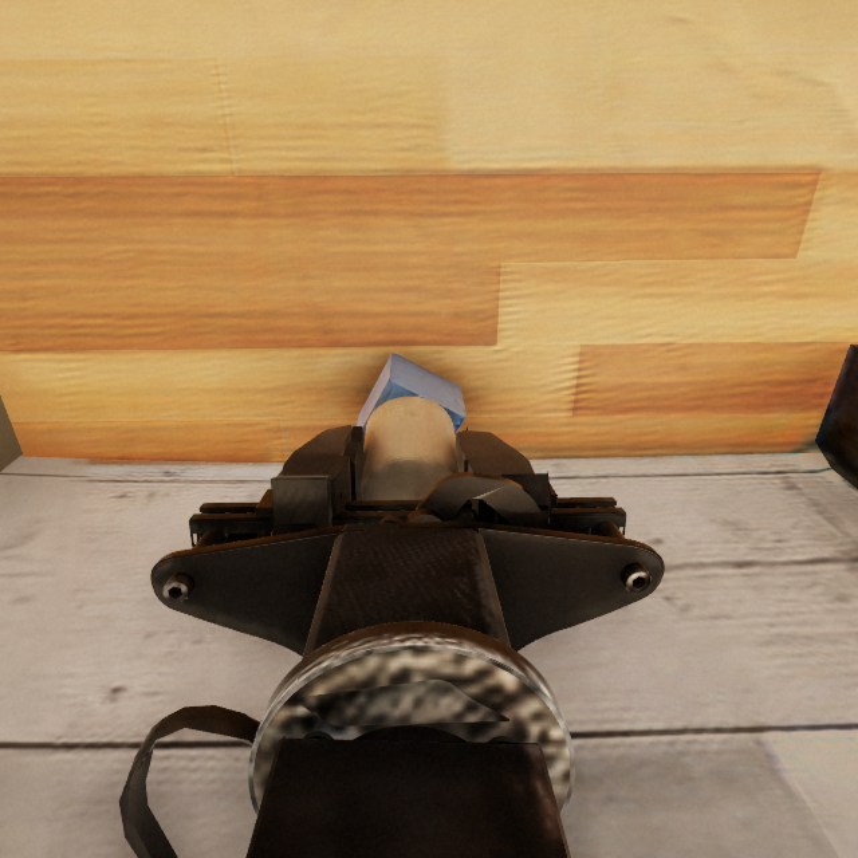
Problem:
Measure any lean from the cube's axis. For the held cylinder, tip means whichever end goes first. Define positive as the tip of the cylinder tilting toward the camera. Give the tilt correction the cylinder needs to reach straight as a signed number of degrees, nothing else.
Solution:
-11
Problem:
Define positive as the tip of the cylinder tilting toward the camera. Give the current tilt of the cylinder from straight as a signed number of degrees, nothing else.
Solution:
11
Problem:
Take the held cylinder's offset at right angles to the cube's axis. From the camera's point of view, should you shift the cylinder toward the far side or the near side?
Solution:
The far side
